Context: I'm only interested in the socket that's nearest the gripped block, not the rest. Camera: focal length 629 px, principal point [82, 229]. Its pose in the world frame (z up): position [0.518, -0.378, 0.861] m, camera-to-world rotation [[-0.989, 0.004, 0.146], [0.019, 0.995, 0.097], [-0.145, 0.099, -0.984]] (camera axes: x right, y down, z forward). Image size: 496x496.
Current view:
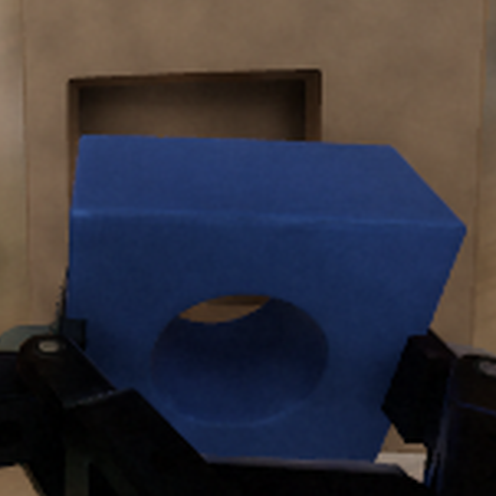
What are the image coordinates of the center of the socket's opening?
[190, 199]

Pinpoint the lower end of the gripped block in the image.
[215, 267]

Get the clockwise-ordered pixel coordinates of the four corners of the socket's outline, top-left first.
[65, 77], [322, 67], [318, 323], [70, 319]

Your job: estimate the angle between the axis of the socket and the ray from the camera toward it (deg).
3.3

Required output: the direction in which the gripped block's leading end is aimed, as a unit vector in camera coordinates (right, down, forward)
[0.04, -0.52, 0.85]

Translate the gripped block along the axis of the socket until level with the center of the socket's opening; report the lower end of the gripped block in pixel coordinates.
[210, 254]

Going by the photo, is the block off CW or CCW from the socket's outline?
It's off 4.5° CW.

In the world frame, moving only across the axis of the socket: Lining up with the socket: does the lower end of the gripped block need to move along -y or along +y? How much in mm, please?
17.2 mm -y

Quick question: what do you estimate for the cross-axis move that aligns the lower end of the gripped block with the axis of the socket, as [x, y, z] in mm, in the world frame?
[6.0, -17.2, 0.0]

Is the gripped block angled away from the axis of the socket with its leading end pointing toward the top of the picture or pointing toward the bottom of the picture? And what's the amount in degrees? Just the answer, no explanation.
25.8° up

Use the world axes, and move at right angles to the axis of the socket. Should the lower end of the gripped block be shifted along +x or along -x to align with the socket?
+x

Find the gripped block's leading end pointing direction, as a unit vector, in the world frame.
[0.08, -0.44, -0.90]

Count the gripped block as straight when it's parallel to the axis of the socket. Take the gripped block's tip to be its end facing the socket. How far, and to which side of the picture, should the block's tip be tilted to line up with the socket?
5.1° to the right

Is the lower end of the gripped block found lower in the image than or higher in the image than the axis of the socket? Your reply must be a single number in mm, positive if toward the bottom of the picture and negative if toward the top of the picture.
17.1
